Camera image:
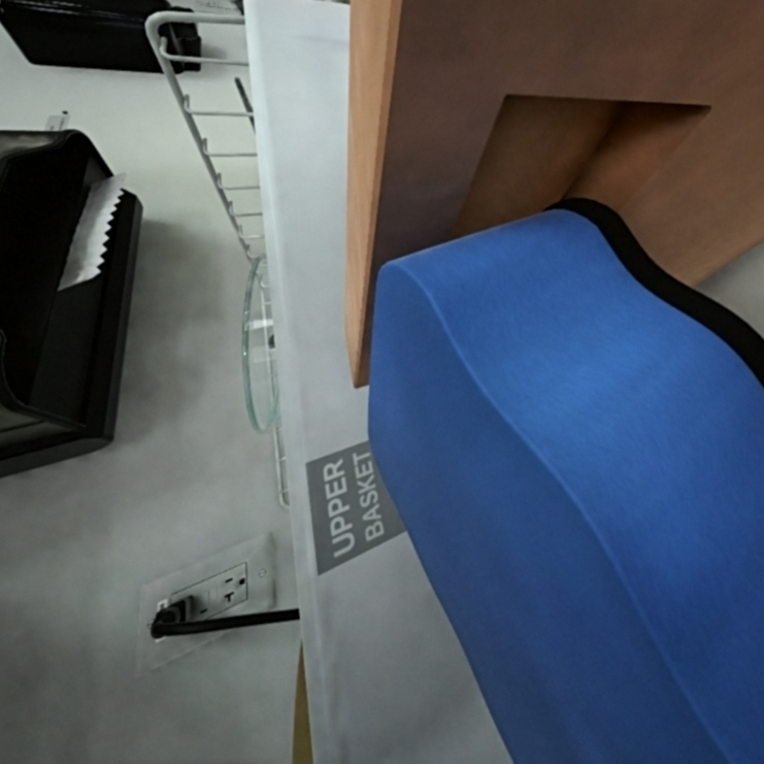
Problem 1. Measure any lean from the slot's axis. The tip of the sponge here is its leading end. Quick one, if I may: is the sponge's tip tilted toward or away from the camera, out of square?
Away
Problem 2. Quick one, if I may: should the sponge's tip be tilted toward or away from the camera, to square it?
Toward
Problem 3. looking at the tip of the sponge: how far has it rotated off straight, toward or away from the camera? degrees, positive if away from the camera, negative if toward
+2°
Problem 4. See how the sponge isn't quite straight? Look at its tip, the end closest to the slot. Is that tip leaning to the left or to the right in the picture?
Left
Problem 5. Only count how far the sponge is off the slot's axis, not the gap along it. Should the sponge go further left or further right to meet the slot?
right
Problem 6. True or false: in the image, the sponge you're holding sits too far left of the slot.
True
